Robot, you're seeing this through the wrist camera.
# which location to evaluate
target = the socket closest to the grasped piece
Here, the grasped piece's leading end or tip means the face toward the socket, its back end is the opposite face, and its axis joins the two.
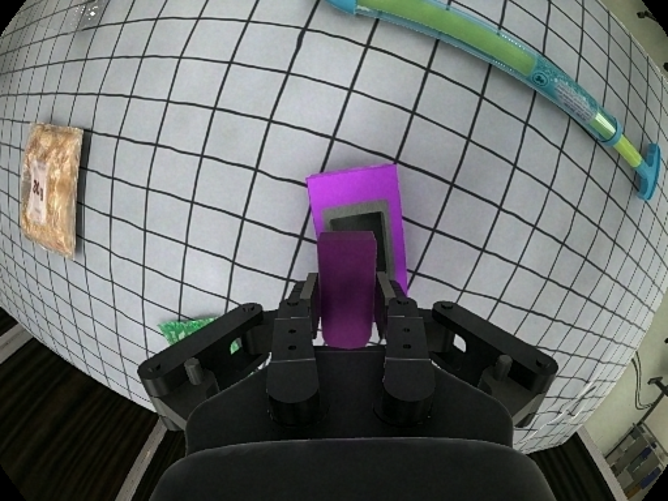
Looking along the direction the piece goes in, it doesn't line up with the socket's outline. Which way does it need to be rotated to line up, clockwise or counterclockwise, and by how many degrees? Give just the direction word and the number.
counterclockwise 8.2
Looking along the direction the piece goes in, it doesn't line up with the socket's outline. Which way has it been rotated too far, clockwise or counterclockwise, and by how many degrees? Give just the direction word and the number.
clockwise 8.2
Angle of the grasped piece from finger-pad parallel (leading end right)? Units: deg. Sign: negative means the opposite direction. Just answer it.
0.0
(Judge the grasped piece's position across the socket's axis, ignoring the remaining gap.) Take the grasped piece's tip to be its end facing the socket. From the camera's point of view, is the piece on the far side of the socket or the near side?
The far side
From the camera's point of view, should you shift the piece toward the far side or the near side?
The near side
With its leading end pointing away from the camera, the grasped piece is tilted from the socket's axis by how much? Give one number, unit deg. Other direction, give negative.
-0.9
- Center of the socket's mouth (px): x=363, y=265
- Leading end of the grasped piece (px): x=346, y=279
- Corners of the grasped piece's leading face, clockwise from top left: x=319, y=230, x=373, y=230, x=369, y=321, x=322, y=321
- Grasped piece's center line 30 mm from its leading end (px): x=346, y=305
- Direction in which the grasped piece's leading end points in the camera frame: [0.03, -0.34, 0.94]
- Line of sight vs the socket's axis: 22.4°
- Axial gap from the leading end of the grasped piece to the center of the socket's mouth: 6.9 mm
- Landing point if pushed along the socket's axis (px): x=346, y=275
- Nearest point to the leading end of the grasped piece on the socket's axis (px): x=363, y=269
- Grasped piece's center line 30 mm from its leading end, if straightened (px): x=347, y=304
